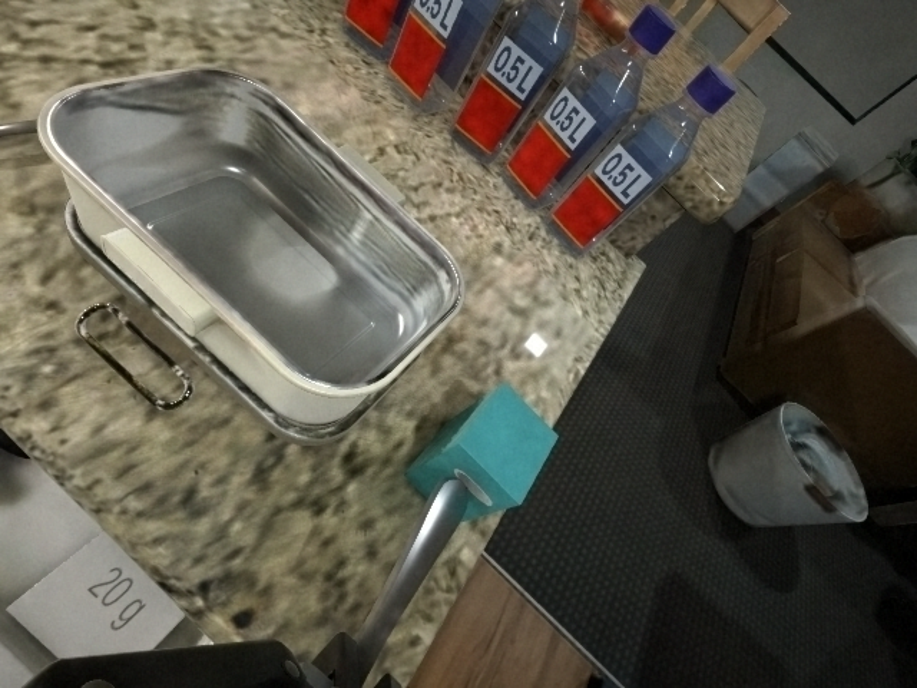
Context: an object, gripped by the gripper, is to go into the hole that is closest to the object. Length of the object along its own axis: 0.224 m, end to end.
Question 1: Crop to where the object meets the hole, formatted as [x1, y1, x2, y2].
[350, 430, 540, 620]
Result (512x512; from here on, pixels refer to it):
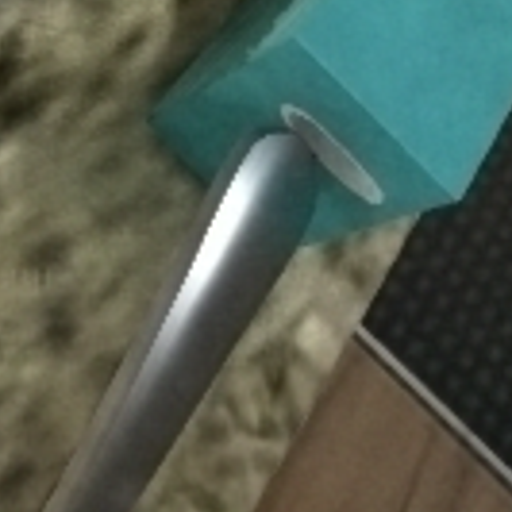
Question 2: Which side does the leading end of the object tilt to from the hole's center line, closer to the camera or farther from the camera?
Farther
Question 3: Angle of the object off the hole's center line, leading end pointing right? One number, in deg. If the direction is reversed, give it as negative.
-4
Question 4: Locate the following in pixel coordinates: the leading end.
(298, 137)
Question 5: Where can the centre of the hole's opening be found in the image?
(331, 154)
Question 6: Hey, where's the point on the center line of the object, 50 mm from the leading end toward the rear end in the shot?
(167, 361)
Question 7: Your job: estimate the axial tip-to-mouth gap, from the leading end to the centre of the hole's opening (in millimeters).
1.2 mm
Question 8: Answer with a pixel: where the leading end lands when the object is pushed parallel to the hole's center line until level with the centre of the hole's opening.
(301, 132)
